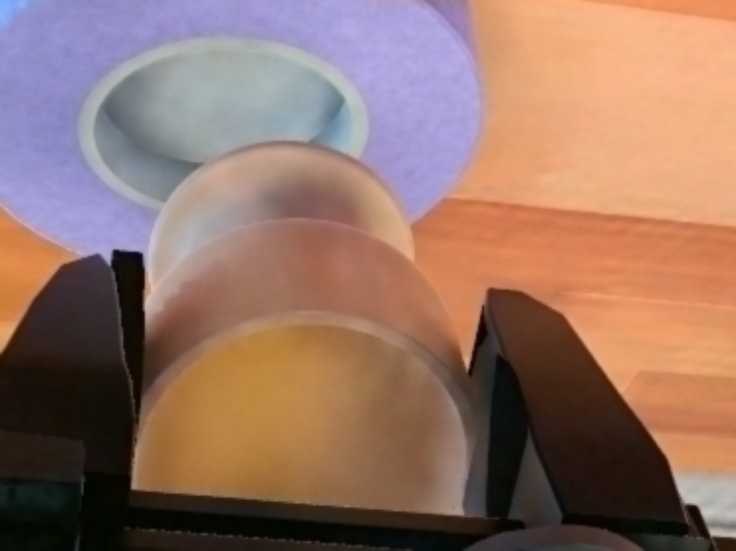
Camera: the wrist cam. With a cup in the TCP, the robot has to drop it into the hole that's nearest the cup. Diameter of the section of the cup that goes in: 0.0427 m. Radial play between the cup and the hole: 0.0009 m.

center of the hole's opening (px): (224,134)
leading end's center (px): (281,260)
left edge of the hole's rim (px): (94,138)
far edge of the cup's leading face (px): (285,373)
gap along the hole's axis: 26.4 mm
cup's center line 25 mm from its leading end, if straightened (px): (288,398)
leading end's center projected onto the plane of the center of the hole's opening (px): (275,133)
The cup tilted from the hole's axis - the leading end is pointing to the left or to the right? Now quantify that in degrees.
1° left
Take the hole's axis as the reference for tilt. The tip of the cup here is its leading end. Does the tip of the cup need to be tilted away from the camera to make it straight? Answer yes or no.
no
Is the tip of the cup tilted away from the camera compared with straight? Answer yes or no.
yes
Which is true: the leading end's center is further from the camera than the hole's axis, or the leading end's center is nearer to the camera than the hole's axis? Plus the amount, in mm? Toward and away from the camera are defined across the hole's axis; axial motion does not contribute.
0.1 mm further
